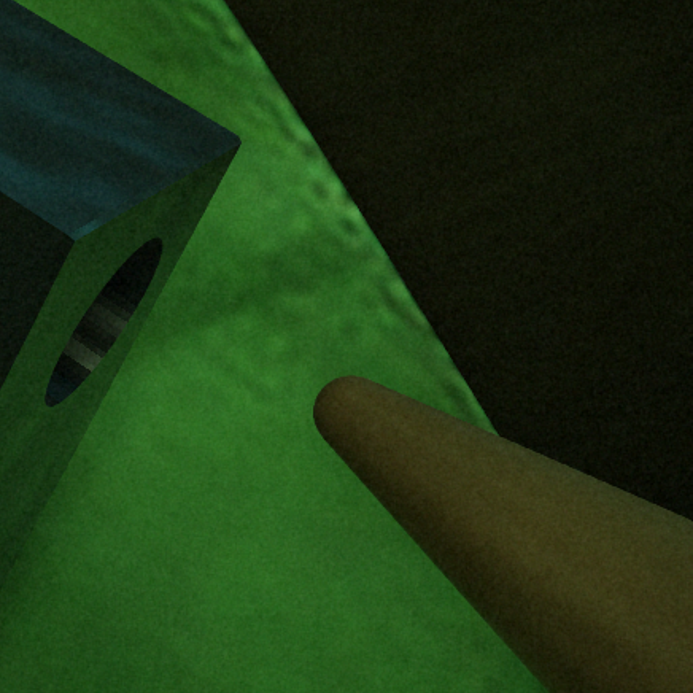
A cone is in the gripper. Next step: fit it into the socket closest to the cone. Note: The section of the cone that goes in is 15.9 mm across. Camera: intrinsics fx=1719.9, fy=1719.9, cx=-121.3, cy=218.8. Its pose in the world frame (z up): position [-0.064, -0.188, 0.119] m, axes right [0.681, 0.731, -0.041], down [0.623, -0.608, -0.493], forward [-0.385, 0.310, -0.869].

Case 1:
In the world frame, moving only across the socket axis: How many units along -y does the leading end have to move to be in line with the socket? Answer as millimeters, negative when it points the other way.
5
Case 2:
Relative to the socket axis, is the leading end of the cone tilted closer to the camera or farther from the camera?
Closer
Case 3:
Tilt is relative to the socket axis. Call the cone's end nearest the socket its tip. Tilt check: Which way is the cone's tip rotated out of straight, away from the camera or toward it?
The tip is rotated 6° toward the camera.
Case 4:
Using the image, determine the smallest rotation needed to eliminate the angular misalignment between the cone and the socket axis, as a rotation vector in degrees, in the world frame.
[1, -6, 1]
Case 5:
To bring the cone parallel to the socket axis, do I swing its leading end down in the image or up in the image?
Down
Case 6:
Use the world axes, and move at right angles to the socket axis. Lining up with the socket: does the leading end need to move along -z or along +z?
-z
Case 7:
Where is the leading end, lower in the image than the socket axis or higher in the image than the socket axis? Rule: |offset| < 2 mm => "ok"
Higher
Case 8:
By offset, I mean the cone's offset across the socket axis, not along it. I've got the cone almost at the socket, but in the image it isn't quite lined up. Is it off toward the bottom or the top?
top
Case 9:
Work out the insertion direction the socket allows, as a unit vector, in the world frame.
[-0.99, -0.14, 0.00]
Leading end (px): (320, 390)
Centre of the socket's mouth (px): (104, 322)
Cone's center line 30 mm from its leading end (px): (625, 614)
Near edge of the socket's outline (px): (85, 312)
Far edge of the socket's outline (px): (121, 332)
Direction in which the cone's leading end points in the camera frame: [-0.77, -0.59, 0.24]
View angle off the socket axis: 78°
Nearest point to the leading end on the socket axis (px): (285, 443)
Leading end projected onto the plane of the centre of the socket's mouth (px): (137, 271)
